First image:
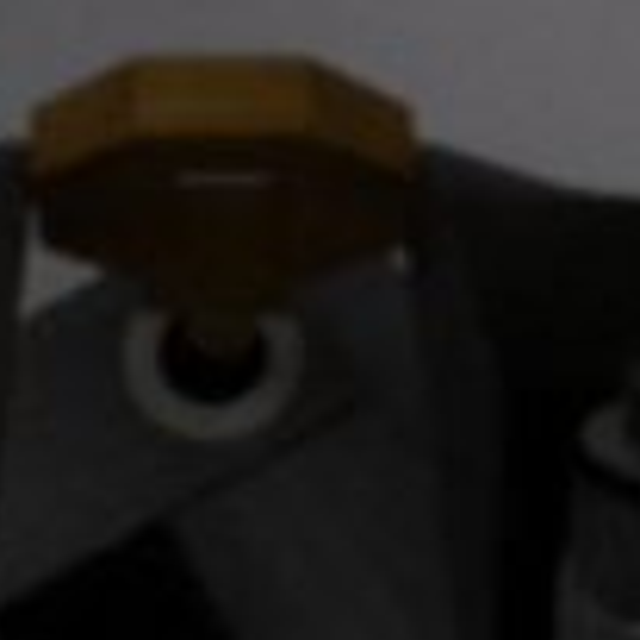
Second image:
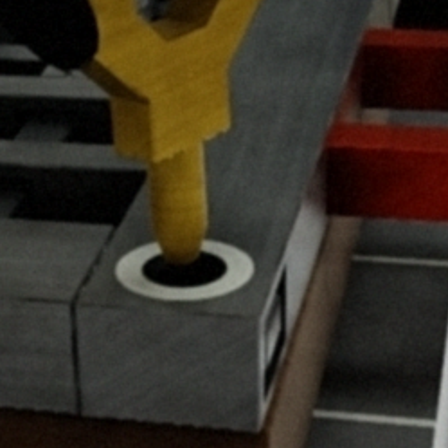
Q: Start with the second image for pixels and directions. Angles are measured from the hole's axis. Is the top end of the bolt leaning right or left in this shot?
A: Left.
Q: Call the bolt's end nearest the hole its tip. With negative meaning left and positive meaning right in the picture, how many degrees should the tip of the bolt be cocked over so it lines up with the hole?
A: -3°
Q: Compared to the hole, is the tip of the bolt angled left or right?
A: Right.
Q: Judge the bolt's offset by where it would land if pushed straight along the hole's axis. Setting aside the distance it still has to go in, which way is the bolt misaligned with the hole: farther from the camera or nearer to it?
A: Nearer
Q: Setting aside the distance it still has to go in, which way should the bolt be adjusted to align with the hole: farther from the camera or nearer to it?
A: Farther
